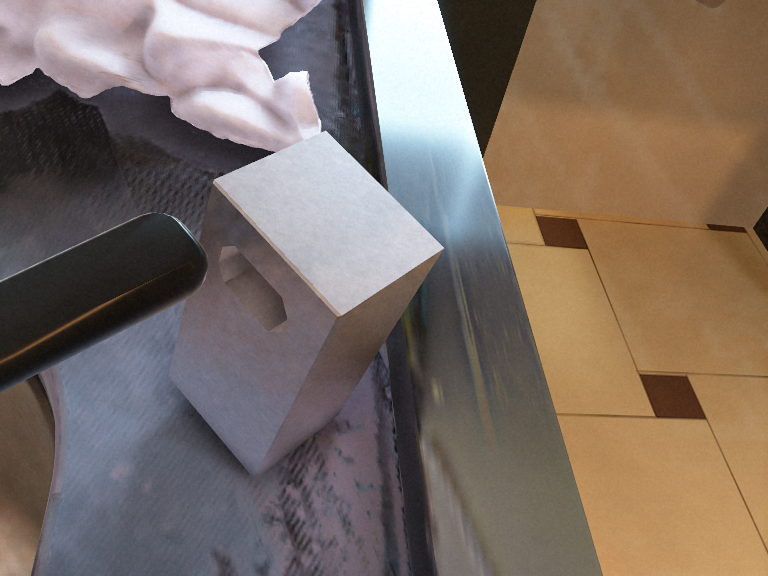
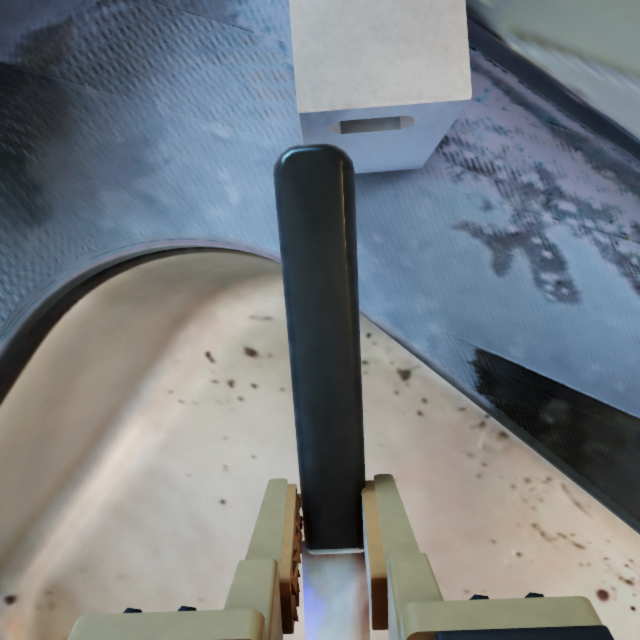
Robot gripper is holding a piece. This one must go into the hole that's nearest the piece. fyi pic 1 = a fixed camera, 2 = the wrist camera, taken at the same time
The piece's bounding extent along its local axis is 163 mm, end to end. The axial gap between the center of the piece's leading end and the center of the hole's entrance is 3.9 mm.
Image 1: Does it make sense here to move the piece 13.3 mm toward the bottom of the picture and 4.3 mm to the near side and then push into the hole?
Yes. It's already straight, so go ahead.

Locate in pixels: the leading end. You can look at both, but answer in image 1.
(192, 242)

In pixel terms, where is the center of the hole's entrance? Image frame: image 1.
(251, 289)

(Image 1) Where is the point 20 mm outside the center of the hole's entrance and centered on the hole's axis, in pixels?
(164, 339)

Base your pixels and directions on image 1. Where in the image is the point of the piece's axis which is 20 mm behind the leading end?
(97, 287)

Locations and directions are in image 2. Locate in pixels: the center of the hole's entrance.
(372, 125)

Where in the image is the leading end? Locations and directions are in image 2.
(311, 146)

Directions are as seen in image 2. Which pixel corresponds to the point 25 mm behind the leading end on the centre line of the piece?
(318, 260)

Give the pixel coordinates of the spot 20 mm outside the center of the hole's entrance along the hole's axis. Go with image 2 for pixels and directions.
(379, 215)

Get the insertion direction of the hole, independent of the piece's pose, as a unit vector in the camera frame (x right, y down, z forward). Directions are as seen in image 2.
[-0.08, -1.00, -0.03]

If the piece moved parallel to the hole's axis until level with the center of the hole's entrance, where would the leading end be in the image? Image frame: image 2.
(310, 127)

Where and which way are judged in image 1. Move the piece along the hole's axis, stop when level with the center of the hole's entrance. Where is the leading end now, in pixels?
(208, 233)
